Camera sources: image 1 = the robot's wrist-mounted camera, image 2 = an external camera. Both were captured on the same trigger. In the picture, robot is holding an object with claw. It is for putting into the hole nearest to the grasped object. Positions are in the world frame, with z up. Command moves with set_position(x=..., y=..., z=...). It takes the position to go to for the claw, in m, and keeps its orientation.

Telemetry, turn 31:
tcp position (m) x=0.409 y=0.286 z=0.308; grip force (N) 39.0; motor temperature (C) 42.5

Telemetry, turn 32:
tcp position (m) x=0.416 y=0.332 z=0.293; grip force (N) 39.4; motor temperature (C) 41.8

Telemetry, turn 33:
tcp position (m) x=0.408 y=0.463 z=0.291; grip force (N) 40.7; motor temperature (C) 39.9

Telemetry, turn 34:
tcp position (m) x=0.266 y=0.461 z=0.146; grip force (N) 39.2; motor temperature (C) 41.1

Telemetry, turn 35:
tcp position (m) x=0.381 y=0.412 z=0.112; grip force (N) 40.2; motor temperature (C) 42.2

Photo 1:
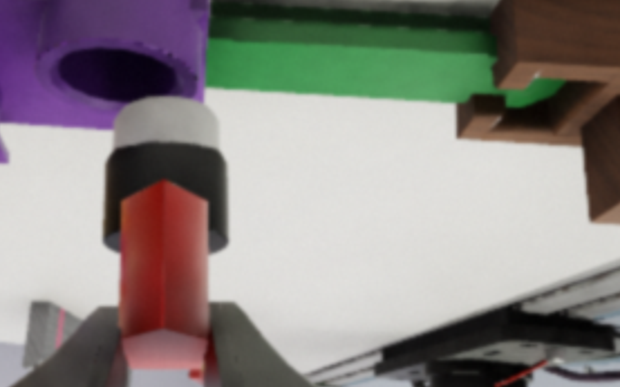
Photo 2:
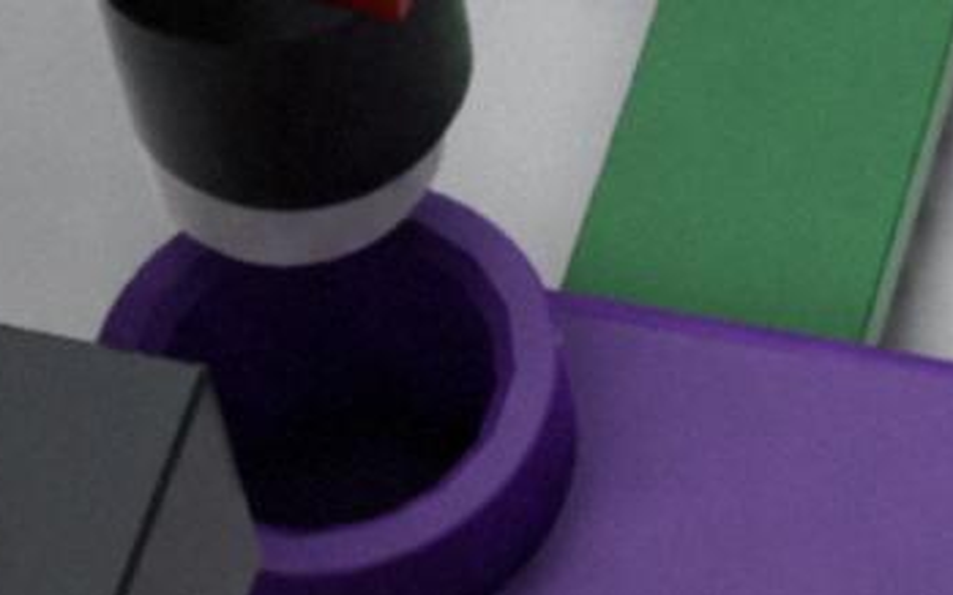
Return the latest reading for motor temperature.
42.2 C
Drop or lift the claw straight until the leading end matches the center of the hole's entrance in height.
set_position(x=0.381, y=0.412, z=0.103)
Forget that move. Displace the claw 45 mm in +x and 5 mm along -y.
set_position(x=0.426, y=0.407, z=0.112)
